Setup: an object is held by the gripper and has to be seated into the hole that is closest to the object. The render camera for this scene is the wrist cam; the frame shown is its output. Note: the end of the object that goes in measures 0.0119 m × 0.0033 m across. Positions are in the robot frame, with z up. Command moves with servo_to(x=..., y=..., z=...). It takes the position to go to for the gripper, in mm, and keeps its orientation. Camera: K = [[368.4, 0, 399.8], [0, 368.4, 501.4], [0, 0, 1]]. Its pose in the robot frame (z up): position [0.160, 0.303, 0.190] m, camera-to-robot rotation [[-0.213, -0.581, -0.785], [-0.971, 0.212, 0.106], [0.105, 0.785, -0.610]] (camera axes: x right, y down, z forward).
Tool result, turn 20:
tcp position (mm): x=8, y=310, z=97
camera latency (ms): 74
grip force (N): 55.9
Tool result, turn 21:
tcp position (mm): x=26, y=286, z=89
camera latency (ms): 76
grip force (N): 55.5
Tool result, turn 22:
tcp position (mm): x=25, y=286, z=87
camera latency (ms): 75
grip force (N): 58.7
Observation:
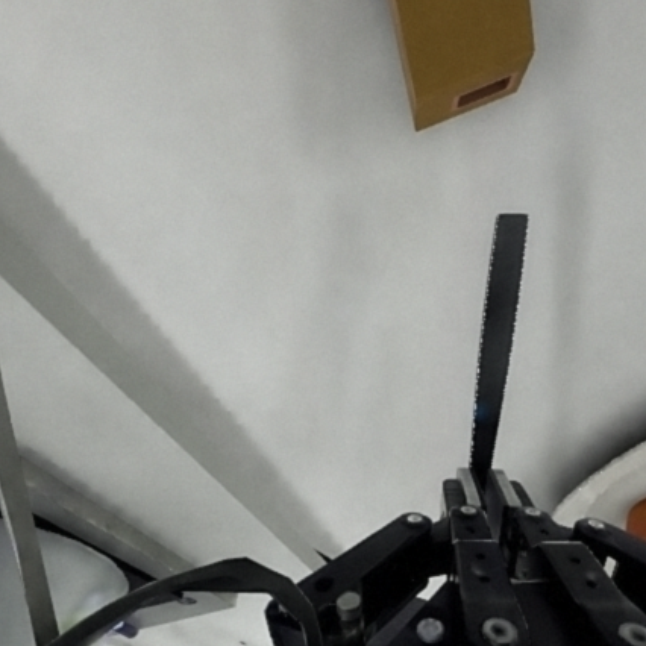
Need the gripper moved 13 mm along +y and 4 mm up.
servo_to(x=25, y=299, z=91)
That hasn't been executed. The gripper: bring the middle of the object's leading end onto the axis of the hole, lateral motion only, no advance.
servo_to(x=24, y=289, z=86)
